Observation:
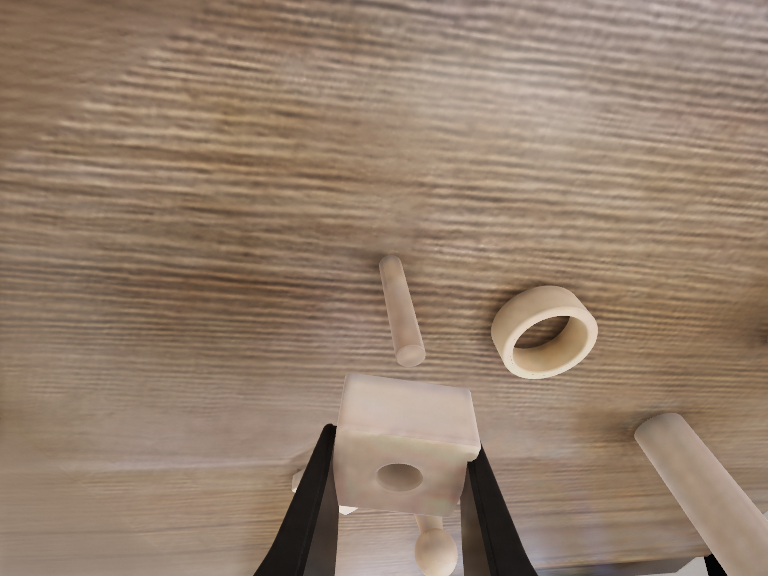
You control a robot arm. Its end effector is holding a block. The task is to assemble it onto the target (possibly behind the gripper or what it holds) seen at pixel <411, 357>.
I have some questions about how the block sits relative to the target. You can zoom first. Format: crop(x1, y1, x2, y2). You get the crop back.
crop(260, 310, 470, 520)
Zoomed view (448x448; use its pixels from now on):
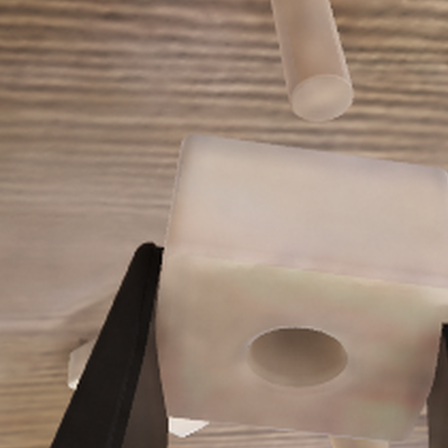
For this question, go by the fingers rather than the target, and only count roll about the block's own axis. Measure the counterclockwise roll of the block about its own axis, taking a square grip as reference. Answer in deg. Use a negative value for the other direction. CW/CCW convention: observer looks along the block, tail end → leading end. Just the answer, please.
-10
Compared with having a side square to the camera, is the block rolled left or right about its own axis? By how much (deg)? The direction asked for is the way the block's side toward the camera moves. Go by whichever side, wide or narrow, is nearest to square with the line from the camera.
9° right
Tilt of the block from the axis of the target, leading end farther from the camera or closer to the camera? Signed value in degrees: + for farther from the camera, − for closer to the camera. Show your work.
Leading end at [298, 234]
10 mm back along its center line: [298, 310]
If it were straight, that would be at [311, 312]
The difference has a component of 3.6 px closer to the camera
At about 5.24 px/mm, that's 3.6 / 5.24 = 0.7 mm
Its tail end leans asin(0.7 / 10) = 4° that way, so its leading end points farther from the camera
So: 4
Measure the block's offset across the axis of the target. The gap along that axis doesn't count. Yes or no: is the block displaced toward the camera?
No
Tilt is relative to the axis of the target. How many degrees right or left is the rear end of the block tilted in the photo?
8° left.
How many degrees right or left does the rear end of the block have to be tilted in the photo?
8° right.
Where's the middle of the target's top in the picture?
[322, 100]
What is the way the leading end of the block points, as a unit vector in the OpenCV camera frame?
[0.04, -0.54, 0.84]
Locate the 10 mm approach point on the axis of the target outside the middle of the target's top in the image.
[335, 158]
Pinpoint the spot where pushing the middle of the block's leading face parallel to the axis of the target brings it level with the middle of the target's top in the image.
[279, 123]
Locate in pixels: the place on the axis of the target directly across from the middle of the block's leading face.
[347, 210]
